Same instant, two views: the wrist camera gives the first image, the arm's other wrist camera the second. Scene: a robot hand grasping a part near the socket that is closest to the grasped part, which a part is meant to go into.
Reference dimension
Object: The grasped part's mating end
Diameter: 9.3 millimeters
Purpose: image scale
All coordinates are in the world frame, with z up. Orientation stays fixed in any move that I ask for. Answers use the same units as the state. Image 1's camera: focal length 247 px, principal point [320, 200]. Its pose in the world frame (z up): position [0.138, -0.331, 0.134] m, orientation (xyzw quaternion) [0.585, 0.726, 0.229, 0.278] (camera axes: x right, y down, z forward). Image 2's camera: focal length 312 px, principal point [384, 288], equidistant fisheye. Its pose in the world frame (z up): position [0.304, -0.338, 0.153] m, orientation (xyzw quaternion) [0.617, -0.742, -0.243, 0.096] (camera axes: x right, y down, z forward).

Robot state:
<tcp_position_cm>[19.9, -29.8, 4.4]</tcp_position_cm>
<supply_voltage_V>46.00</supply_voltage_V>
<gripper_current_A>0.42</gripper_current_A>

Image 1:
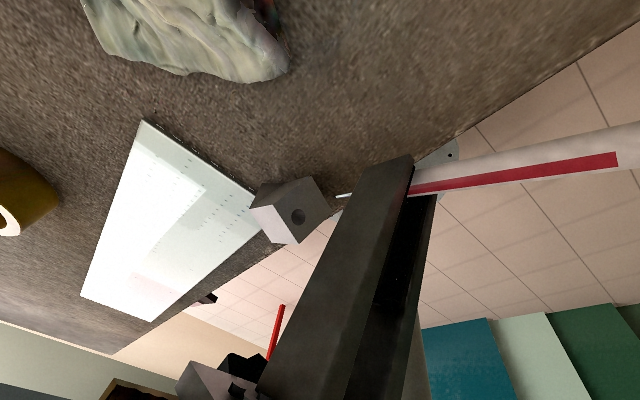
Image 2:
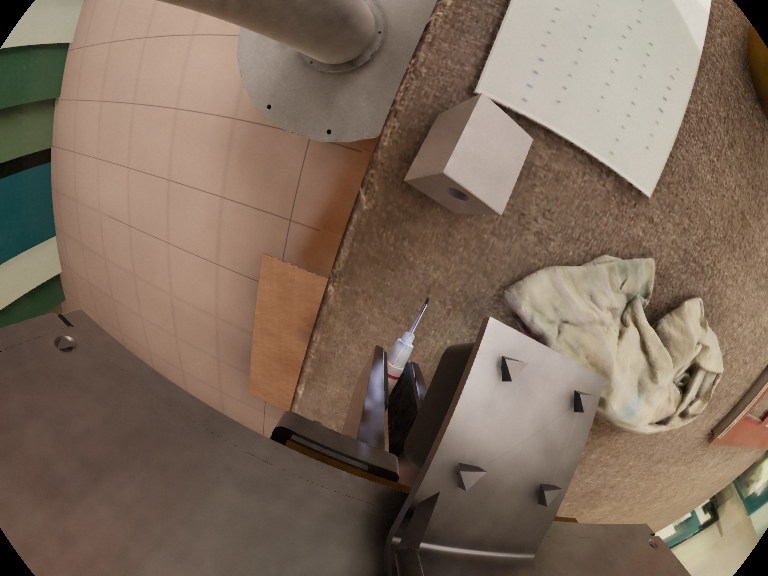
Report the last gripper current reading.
0.42 A

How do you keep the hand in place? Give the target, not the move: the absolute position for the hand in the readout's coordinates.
[19.9, -29.8, 4.4]
